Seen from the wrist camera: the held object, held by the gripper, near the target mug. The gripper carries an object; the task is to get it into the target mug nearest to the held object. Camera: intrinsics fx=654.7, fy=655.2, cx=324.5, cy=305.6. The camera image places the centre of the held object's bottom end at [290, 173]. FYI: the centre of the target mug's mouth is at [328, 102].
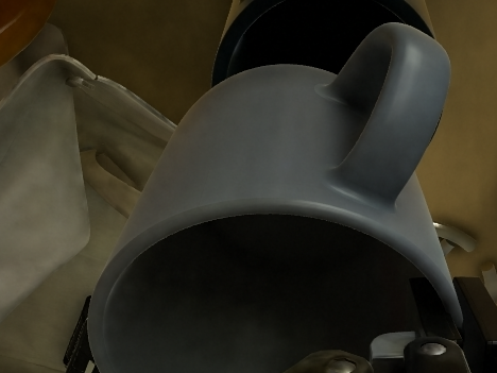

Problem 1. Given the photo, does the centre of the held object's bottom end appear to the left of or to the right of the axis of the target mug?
Left
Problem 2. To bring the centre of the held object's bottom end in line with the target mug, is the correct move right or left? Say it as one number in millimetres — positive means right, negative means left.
13
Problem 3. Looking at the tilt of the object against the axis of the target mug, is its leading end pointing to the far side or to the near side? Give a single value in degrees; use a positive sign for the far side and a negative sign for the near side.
-1
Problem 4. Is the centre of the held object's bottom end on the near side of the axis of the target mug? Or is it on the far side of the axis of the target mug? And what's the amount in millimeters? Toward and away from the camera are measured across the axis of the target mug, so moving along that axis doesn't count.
Near side, 2 mm
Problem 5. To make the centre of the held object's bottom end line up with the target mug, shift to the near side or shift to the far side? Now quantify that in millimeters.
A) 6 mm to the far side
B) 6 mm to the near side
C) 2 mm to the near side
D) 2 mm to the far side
D
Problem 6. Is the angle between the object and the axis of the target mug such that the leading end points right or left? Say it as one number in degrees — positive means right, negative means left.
-1
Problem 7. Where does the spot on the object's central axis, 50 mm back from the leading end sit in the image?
[284, 269]
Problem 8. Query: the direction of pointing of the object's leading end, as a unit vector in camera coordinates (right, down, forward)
[-0.01, -0.68, 0.74]
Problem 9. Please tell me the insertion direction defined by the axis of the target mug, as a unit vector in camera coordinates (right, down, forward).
[0.01, -0.67, 0.75]
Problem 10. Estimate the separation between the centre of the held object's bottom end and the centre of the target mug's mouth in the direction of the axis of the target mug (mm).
61 mm
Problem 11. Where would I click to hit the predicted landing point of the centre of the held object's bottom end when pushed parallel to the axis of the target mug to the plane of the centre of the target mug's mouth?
[297, 95]
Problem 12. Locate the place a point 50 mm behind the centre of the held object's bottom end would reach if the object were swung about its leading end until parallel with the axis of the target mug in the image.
[281, 267]
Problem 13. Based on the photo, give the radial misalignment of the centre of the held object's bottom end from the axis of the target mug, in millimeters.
13 mm
